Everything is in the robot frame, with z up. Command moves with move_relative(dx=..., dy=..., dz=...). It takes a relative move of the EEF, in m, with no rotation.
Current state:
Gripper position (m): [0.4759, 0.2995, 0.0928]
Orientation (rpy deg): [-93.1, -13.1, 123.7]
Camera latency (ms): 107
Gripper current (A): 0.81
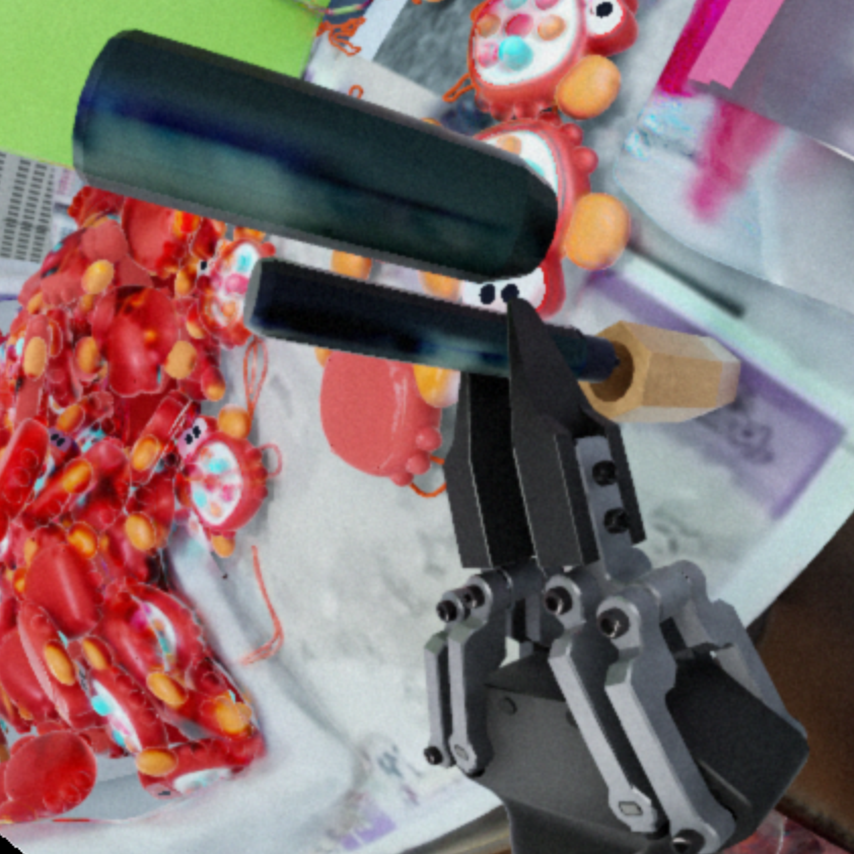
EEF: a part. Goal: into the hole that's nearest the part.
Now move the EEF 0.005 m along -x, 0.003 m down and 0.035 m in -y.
move_relative(dx=-0.0050, dy=-0.0350, dz=-0.0030)
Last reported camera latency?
107 ms
